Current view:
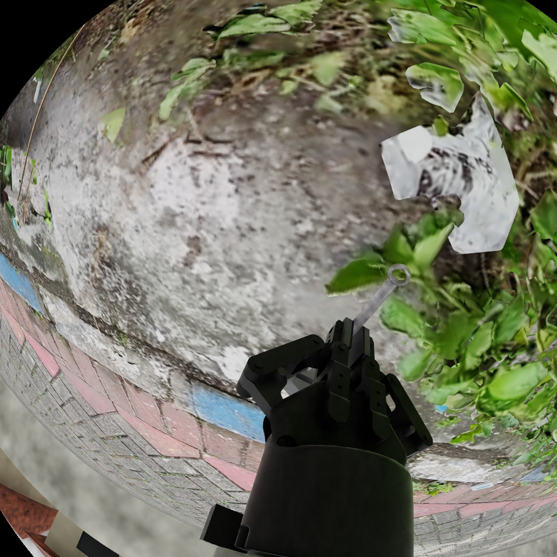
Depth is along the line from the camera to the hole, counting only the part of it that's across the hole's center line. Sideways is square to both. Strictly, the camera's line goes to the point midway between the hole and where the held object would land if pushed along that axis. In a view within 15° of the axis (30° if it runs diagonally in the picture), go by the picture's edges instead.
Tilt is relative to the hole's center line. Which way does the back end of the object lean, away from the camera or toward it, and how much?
Toward the camera, 5.3 degrees.

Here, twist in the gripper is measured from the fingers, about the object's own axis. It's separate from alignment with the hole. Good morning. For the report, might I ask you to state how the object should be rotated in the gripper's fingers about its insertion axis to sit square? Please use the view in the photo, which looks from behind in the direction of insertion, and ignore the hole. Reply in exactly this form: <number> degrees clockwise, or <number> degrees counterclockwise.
9.9 degrees counterclockwise

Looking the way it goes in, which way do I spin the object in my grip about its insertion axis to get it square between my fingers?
Counterclockwise

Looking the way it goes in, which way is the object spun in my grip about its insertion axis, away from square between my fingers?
Clockwise

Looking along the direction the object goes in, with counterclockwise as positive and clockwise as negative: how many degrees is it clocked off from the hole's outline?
-10.5°

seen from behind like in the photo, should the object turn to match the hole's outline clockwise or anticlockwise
anticlockwise

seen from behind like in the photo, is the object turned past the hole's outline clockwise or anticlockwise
clockwise

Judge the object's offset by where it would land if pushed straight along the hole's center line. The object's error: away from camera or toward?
Toward the camera.

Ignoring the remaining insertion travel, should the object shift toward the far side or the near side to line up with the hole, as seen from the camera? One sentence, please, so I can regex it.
It should shift toward the far side.

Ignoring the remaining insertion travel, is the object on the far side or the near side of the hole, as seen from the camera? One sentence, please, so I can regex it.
It is on the near side.
